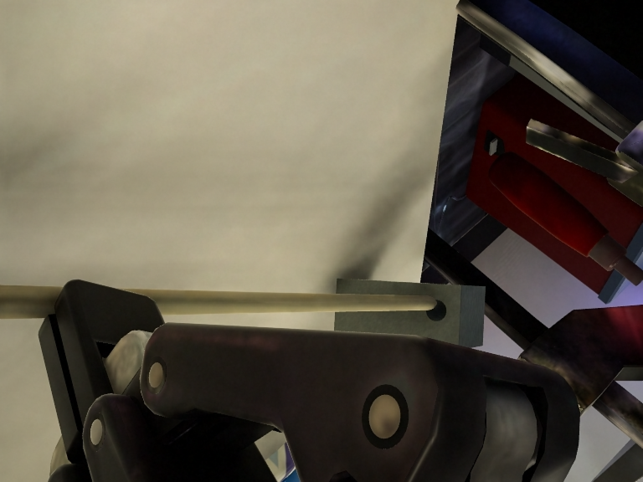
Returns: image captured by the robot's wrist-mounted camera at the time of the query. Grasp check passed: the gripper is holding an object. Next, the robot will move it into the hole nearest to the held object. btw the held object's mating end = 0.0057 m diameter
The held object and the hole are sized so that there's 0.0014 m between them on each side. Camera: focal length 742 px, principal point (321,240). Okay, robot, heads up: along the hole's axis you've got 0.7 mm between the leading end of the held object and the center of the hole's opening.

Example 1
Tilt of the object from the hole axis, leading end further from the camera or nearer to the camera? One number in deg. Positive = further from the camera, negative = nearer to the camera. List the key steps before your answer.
If it were straight, the object would be seen about 20° from end-on
It's seen about 28° from end-on
Its back end leans 28 - 20 = 8° further from the camera, so its leading end points nearer to the camera
Answer: -8
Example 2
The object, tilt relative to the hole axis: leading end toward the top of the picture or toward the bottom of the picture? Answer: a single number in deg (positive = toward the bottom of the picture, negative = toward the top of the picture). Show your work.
Leading end at (434,302)
50 mm back along its center line: (366,302)
If it were straight, that would be at (383,303)
The difference has a component of 1.4 px toward the top of the picture
At about 2.97 px/mm, that's 1.4 / 2.97 = 0.5 mm
Its back end leans asin(0.5 / 50) = 1° that way, so its leading end points toward the bottom of the picture
Answer: 1
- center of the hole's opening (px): (436,310)
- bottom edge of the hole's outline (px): (436,321)
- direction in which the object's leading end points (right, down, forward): [0.59, 0.07, 0.80]
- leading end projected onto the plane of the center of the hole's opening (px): (435,302)
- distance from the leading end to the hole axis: 3.0 mm
